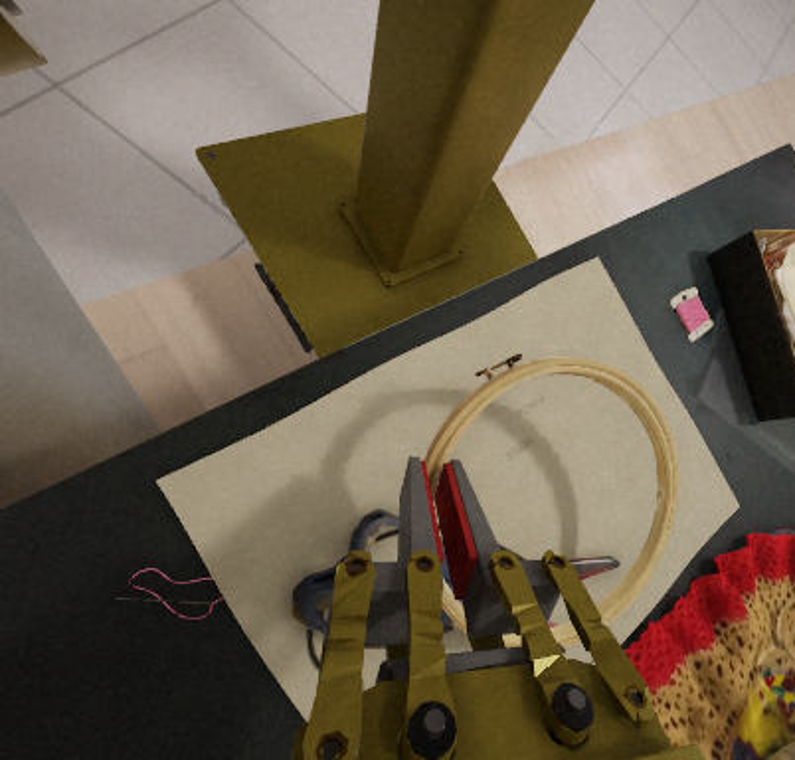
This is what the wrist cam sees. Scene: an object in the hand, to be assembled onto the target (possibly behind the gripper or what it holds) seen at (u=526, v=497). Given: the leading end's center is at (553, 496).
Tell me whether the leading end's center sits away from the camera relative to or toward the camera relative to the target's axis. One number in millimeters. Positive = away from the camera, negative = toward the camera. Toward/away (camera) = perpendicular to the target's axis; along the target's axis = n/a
-10

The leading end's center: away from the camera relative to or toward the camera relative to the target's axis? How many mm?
Toward, 10 mm

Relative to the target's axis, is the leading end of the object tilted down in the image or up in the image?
Up

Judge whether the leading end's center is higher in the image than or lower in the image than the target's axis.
Higher

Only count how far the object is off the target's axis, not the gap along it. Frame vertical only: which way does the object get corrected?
Toward the bottom
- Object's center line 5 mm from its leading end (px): (557, 499)
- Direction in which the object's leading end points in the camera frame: [-0.38, -0.07, 0.92]
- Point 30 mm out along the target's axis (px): (548, 499)

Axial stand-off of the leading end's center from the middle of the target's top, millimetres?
Hard to tell from this far: probably 40 to 70 mm. A closer look would settle it.
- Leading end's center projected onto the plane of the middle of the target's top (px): (513, 492)
